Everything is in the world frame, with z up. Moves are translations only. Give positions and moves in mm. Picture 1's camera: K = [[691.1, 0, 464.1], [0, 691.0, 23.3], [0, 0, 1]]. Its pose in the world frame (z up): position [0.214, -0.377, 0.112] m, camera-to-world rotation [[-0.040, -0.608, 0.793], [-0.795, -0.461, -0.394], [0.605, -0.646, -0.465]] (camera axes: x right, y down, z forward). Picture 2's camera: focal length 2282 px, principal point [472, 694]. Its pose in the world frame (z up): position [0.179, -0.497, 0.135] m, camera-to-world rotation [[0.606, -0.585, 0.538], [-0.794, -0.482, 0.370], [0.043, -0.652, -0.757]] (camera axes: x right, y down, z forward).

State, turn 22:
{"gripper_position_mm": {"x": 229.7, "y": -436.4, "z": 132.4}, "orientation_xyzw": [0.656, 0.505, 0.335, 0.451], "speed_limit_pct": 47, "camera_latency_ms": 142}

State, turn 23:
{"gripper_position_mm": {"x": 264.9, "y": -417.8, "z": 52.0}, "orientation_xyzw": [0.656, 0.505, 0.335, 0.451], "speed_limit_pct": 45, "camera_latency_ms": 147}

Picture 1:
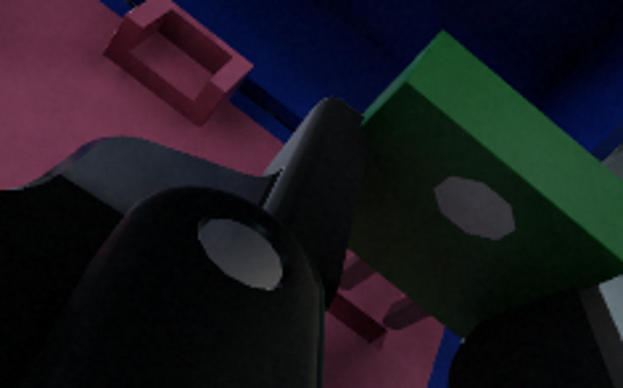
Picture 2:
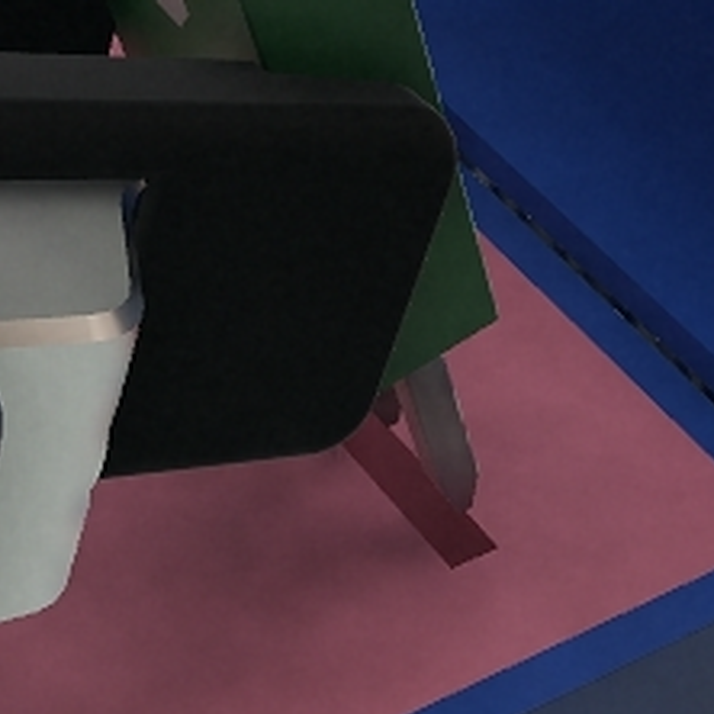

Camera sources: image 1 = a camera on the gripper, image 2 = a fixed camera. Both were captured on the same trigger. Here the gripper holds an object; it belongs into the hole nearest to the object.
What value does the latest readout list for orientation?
[0.656, 0.505, 0.335, 0.451]

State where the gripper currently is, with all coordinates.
{"x": 264.9, "y": -417.8, "z": 52.0}

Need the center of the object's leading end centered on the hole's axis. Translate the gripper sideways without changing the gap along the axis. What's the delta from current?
{"x": -0.4, "y": 0.4, "z": 0.0}
